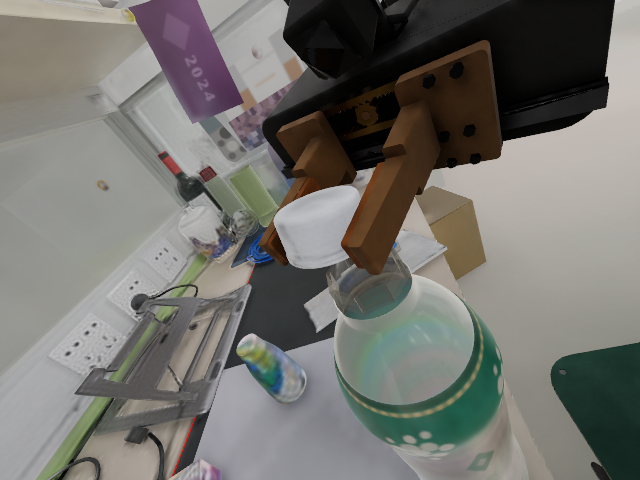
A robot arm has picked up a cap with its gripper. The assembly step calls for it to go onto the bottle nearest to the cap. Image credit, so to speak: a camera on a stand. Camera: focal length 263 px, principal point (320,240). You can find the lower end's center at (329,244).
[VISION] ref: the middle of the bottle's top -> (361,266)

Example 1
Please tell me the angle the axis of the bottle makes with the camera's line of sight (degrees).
52
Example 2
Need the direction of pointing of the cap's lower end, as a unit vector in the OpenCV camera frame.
[0.33, 0.86, 0.39]
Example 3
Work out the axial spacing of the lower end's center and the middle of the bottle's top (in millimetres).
5
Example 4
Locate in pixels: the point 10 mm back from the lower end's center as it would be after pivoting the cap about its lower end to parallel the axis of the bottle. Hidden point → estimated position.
(315,221)
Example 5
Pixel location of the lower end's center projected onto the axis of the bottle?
(354,255)
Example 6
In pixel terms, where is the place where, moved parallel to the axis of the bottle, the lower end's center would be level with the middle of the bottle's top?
(335,254)
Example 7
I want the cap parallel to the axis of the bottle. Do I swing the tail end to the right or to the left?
Left
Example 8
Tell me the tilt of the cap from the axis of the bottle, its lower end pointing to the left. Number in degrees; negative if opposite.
+10
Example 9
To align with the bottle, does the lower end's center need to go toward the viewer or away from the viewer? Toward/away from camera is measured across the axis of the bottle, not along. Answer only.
Toward
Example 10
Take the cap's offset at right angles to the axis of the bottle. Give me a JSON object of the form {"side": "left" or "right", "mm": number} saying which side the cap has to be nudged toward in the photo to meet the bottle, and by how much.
{"side": "right", "mm": 5}
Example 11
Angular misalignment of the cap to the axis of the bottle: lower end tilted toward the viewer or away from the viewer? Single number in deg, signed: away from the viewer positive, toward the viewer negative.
-6
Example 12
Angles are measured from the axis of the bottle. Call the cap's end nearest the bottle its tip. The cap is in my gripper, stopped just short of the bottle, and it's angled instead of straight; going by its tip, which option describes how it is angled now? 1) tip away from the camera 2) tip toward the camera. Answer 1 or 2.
2
